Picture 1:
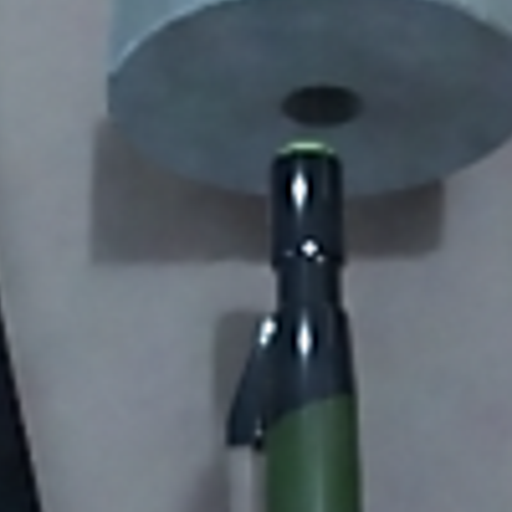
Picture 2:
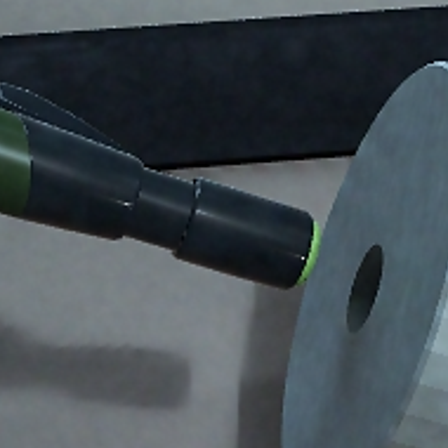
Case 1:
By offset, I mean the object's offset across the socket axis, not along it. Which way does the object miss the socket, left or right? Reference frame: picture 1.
left
